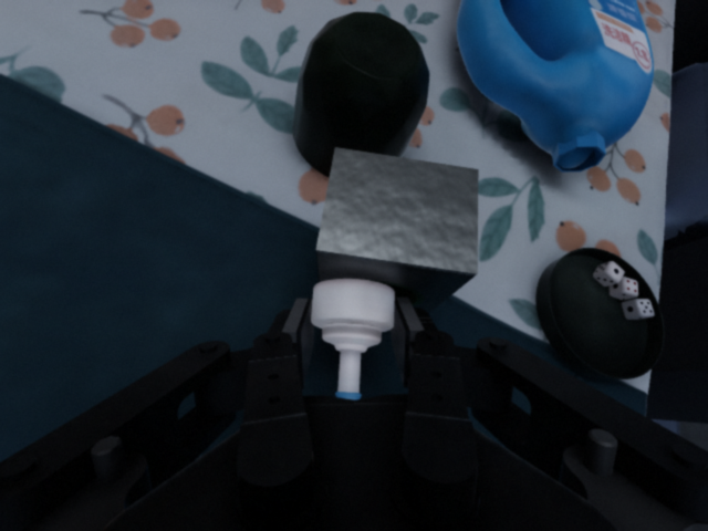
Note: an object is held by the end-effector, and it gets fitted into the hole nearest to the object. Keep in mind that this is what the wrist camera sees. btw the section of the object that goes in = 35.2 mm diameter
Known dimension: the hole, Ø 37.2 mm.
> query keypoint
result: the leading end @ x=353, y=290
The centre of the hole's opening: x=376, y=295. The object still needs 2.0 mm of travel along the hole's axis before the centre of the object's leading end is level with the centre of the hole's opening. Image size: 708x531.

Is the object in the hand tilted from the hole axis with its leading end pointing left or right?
Left

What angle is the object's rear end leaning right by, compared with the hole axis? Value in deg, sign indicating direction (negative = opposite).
4.8

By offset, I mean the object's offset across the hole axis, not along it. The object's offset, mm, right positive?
-10.4 mm

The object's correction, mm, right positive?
10.4 mm

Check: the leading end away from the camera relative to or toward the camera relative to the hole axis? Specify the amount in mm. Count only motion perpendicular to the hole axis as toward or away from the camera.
Toward, 9.3 mm
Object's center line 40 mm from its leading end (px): x=349, y=388
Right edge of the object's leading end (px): x=394, y=292
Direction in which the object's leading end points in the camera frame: [0.05, -0.94, 0.34]
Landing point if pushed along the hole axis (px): x=354, y=286
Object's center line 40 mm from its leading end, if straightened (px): x=340, y=387
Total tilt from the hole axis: 4.8 degrees
